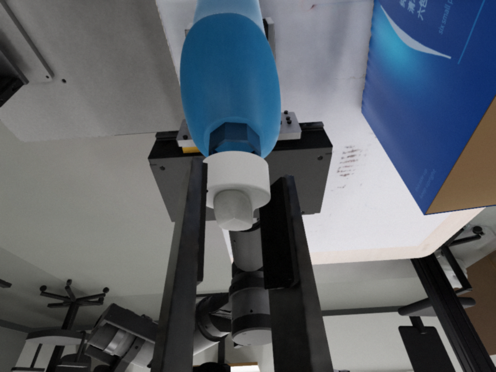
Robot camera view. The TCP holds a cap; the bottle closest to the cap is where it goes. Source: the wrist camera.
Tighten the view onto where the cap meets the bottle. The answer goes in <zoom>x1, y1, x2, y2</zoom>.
<zoom>150, 100, 300, 250</zoom>
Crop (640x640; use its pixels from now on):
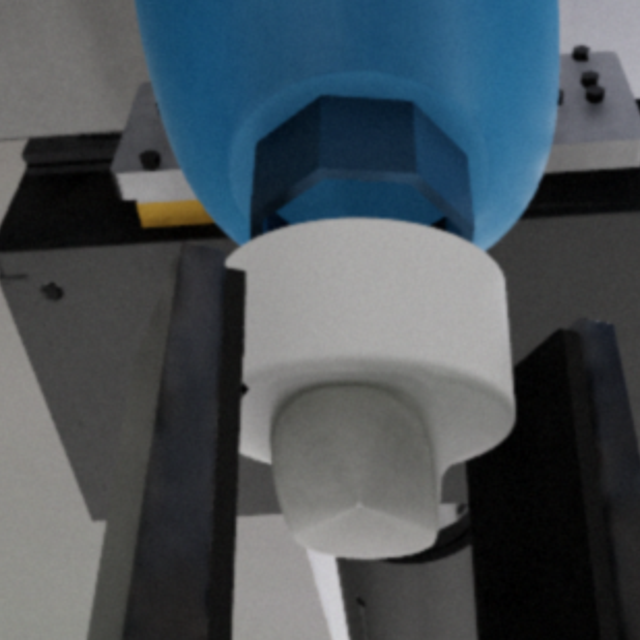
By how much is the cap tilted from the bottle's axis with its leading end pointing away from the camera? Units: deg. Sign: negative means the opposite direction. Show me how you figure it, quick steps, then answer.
Leading end at (362, 292)
20 mm back along its center line: (360, 465)
If it were straight, that would be at (363, 440)
The difference has a component of 31.6 px away from the camera
At about 5.71 px/mm, that's 31.6 / 5.71 = 5.5 mm
Its rear end leans asin(5.5 / 20) = 16° that way, so its leading end points towards the camera
Final answer: -16
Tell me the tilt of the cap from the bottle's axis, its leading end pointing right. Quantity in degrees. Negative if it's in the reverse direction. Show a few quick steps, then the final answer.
Leading end at (362, 292)
20 mm back along its center line: (360, 465)
If it were straight, that would be at (363, 440)
The difference has a component of 3.9 px left
At about 9.97 px/mm, that's 3.9 / 9.97 = 0.4 mm
Its rear end leans asin(0.4 / 20) = 1° that way, so its leading end points right
Final answer: 1
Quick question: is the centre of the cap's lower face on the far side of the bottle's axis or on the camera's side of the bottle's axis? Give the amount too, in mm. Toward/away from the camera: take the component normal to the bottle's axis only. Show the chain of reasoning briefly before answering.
Leading end at (362, 292), bottle at (360, 254)
Gap along the axis ≈ 5.9 mm
Pushed straight on, it lands at (361, 255)
Its miss has a component of 0.5 px away from the camera
Scale that way ≈ 6.3 px/mm
Offset = 0.5 / 6.3 = 0.1 mm
Final answer: 0.1 mm to the far side
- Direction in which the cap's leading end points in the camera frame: [-0.01, -0.92, 0.40]
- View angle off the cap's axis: 63 degrees
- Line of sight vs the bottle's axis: 44 degrees
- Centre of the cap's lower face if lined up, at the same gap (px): (361, 292)
